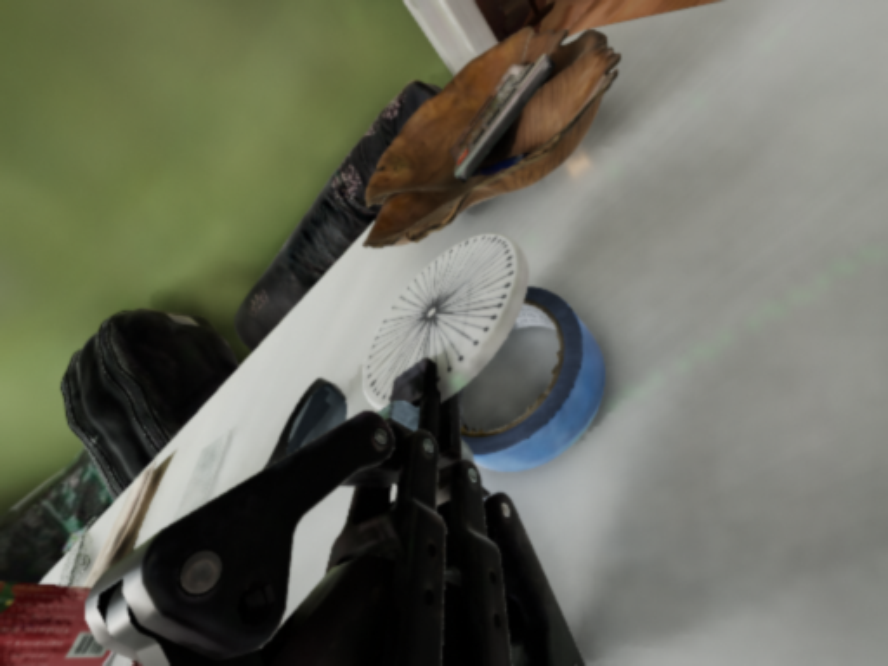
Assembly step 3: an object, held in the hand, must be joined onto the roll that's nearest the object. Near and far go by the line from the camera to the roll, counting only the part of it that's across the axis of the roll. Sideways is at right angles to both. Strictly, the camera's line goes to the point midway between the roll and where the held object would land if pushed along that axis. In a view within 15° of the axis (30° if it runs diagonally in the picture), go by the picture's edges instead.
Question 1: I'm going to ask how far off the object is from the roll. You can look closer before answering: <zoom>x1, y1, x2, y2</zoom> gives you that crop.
<zoom>320, 240, 710, 630</zoom>
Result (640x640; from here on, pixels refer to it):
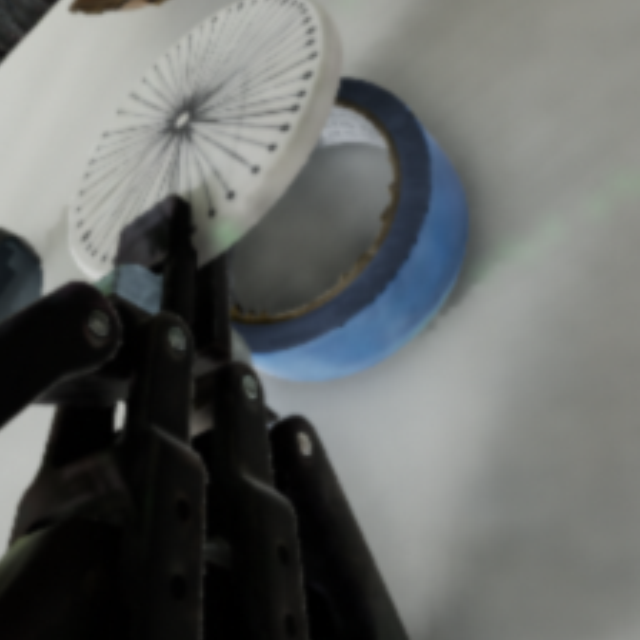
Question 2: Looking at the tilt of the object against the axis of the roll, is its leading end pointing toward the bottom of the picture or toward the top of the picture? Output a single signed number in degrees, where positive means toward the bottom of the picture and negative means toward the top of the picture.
1
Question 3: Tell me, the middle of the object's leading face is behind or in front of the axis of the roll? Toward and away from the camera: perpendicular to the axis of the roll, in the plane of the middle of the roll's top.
Behind
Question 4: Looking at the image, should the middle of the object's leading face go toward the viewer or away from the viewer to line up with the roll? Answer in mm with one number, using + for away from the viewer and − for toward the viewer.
-17.2
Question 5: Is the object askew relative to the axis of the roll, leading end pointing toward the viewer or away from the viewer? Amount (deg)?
Toward, 7°
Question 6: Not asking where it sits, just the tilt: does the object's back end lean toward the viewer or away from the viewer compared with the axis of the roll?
Away
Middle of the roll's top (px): (278, 200)
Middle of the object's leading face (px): (198, 136)
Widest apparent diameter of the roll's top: 310 px
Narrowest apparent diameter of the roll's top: 226 px
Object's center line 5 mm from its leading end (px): (187, 126)
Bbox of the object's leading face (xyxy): [85, 5, 344, 291]
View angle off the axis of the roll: 46°
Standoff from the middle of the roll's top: 26.8 mm
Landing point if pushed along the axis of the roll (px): (249, 178)
